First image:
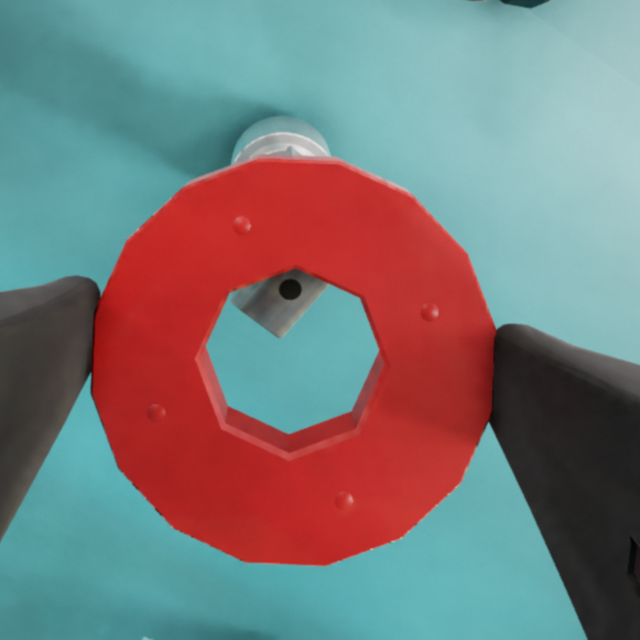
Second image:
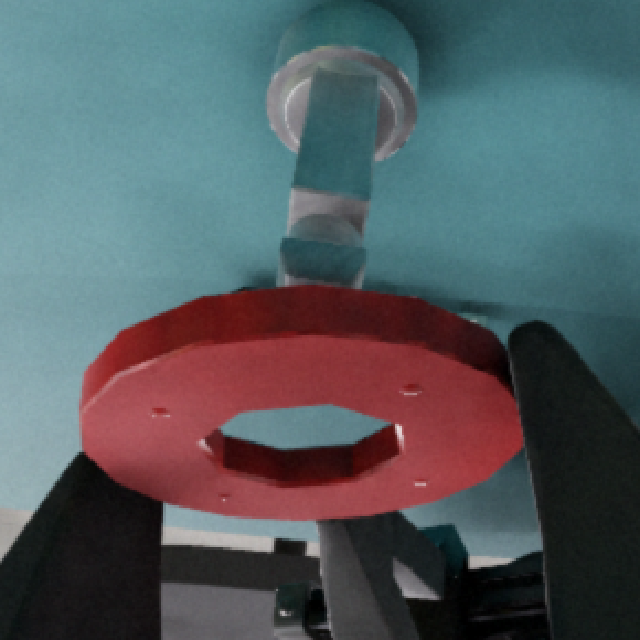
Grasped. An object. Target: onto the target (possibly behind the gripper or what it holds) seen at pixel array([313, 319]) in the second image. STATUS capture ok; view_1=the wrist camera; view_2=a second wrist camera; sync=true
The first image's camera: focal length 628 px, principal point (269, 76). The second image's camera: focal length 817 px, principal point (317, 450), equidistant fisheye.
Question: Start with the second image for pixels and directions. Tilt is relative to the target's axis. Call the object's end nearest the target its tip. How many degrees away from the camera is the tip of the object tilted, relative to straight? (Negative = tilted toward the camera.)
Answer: -8°
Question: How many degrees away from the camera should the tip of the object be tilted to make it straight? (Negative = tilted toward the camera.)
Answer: 8°
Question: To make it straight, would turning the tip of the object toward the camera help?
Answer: No
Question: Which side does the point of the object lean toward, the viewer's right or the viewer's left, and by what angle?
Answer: The viewer's left, 7°
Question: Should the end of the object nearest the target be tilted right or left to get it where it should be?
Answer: right
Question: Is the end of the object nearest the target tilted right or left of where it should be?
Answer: left
